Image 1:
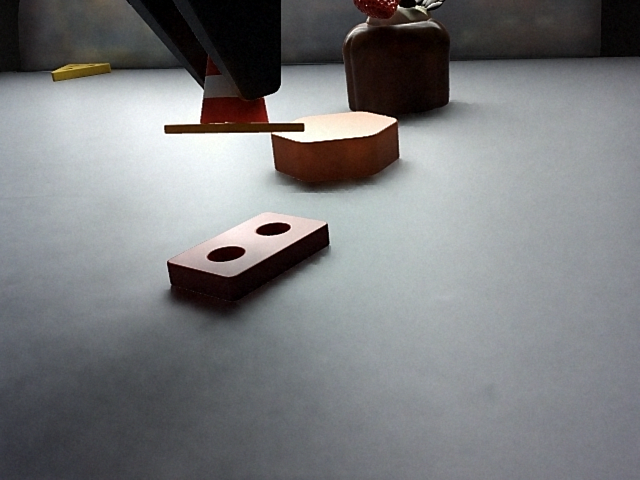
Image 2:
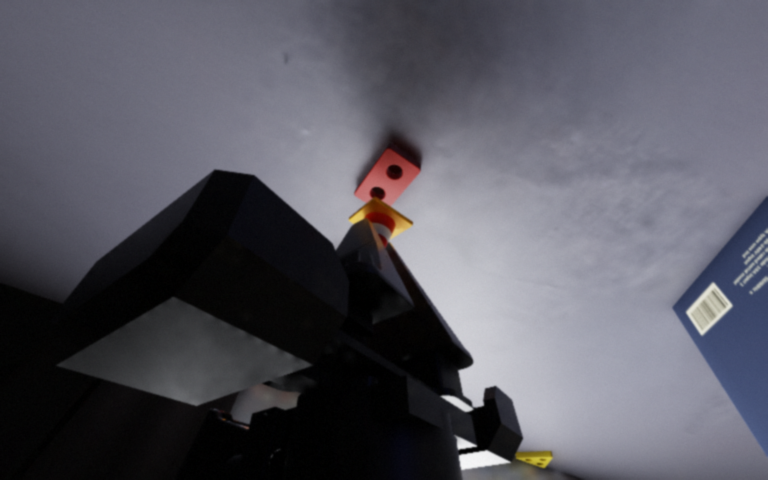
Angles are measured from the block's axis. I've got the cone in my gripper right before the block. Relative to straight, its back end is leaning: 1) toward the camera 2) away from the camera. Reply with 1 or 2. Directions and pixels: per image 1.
2
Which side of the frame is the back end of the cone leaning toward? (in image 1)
Right
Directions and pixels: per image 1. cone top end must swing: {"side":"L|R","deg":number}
{"side":"L","deg":6}
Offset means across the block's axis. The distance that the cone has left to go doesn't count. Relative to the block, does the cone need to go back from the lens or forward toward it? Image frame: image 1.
Forward toward the lens, 7 mm.
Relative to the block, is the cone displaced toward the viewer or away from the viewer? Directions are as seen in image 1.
Away from the viewer
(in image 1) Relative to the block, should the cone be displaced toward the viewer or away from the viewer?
Toward the viewer
